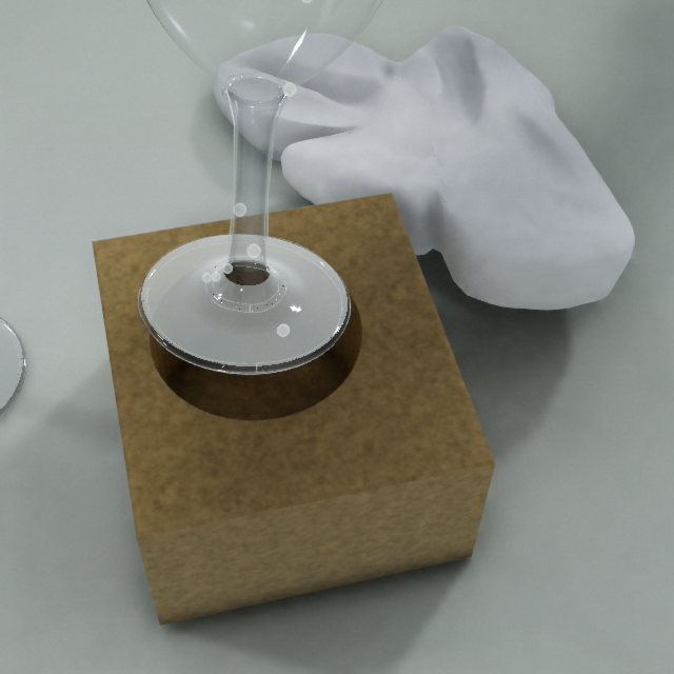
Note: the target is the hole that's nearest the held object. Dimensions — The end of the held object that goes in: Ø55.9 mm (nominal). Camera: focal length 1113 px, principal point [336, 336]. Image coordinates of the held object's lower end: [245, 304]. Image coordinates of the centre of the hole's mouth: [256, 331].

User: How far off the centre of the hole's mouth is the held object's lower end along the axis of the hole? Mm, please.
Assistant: 9.0 mm
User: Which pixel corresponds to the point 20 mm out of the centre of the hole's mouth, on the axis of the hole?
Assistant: [253, 283]
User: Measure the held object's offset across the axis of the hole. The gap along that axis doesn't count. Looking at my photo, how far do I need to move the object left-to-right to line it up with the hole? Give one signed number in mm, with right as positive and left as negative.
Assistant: +2.5 mm
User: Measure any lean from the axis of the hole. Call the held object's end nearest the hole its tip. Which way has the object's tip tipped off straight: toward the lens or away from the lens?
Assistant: Toward the lens, by 11°.
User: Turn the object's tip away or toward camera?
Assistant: away
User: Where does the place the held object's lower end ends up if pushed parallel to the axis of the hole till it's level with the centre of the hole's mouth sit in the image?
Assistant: [246, 325]
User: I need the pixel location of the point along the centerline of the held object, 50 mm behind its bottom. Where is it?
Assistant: [255, 141]
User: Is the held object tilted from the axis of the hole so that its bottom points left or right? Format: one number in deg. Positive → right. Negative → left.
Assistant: -6
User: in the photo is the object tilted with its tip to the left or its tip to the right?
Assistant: left
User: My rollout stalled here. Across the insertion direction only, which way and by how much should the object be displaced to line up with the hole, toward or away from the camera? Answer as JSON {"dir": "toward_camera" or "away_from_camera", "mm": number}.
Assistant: {"dir": "toward_camera", "mm": 2.4}
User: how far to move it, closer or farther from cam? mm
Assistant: closer, 2.4 mm
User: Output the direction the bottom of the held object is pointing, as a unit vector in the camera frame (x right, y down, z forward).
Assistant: [-0.10, 0.75, 0.66]
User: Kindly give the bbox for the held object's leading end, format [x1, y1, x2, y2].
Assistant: [137, 240, 349, 377]
